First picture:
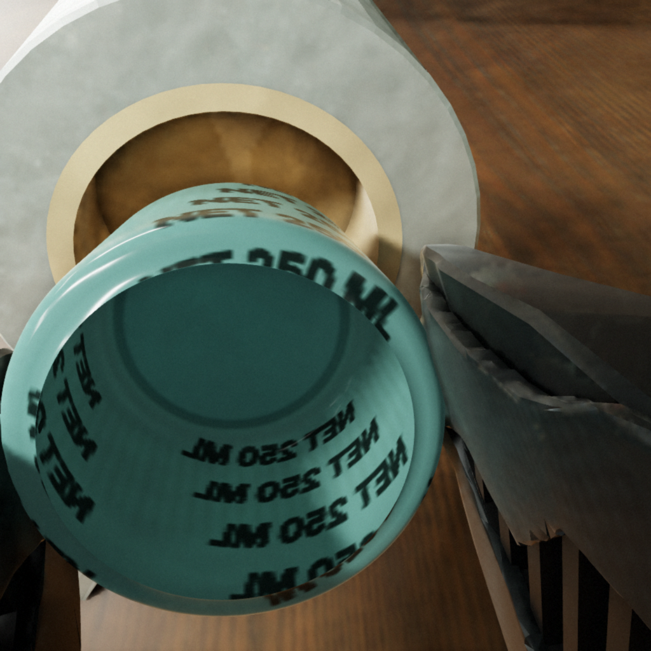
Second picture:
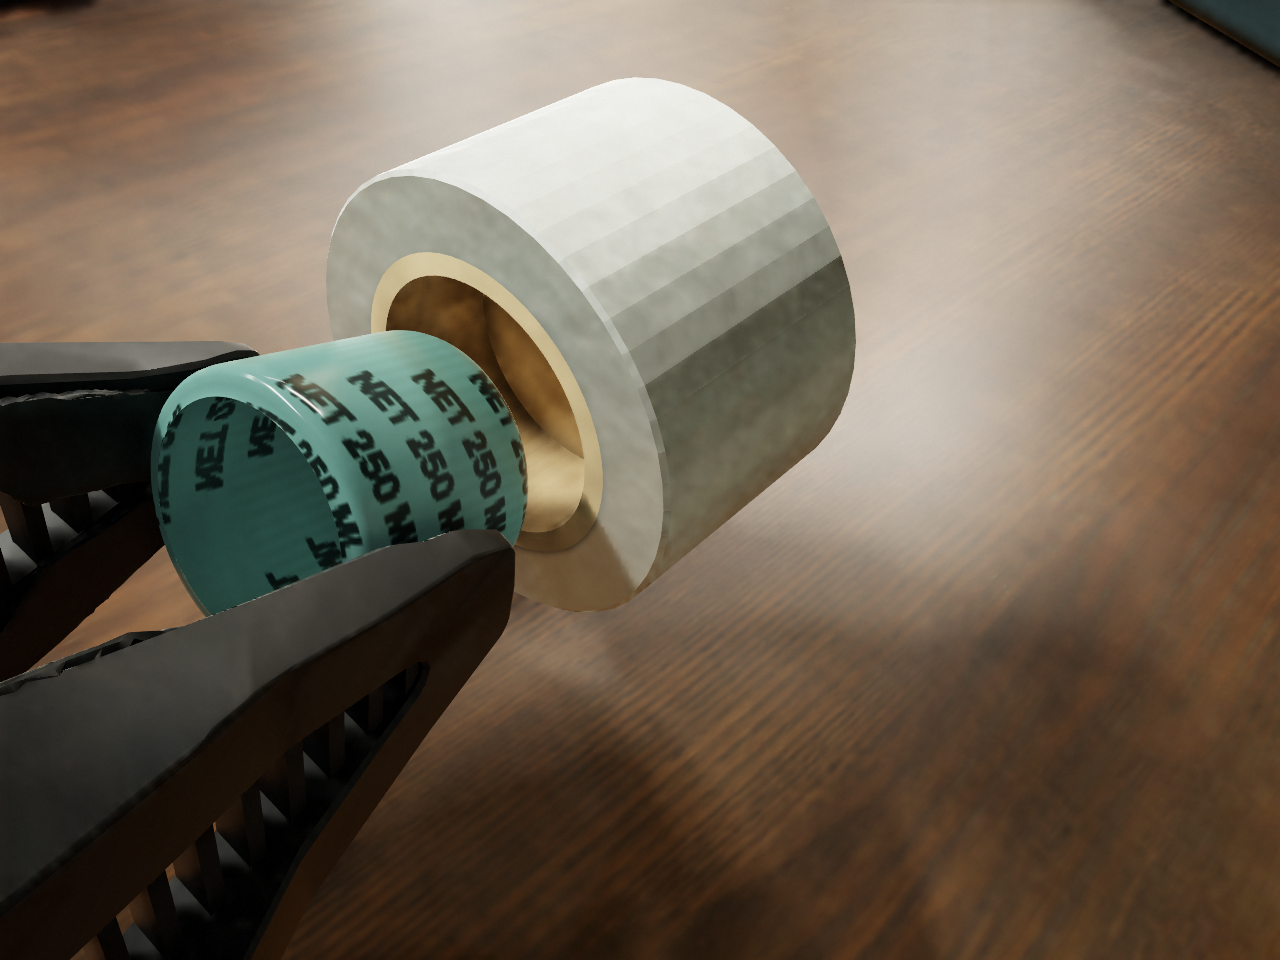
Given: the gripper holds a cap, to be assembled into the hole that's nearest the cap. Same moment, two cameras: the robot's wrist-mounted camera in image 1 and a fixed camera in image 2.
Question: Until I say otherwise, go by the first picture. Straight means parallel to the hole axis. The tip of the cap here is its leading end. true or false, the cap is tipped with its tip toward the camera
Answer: false
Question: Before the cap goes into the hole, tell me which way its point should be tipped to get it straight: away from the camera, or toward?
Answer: Toward
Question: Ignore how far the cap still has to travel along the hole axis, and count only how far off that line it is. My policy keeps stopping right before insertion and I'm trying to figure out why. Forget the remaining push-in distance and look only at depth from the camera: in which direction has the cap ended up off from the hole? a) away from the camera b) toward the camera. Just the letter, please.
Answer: a
